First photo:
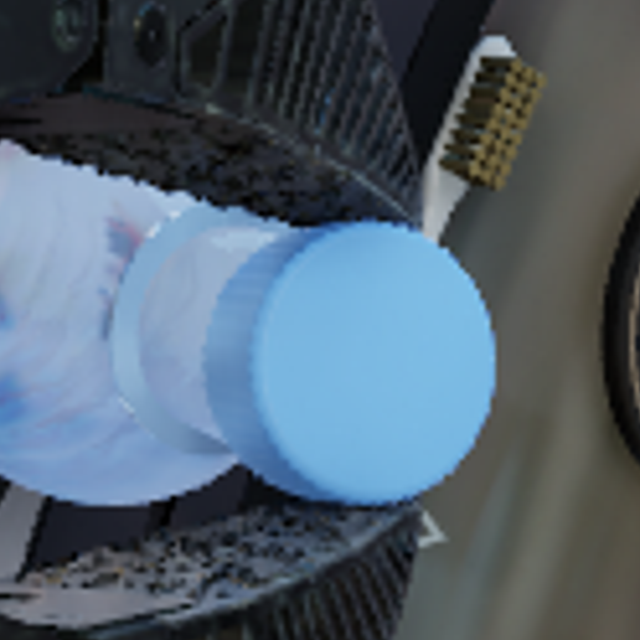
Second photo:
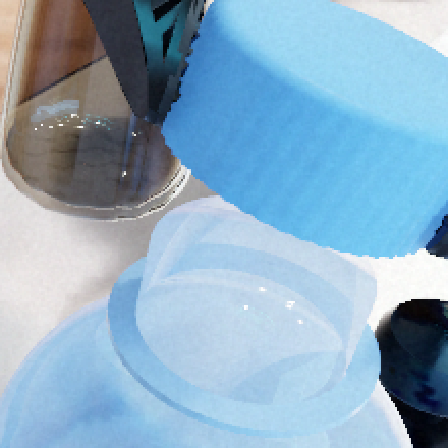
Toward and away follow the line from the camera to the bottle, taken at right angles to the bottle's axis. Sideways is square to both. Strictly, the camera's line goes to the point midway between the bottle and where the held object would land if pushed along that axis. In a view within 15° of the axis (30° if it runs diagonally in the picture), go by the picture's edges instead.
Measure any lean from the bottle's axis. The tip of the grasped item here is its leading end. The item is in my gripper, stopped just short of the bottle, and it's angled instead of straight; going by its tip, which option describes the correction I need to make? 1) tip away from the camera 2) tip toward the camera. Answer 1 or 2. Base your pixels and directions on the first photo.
2
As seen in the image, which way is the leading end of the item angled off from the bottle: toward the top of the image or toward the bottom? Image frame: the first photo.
bottom
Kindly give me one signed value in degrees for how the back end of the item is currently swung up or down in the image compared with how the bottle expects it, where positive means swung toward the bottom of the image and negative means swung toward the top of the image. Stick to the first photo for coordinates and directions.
-8°
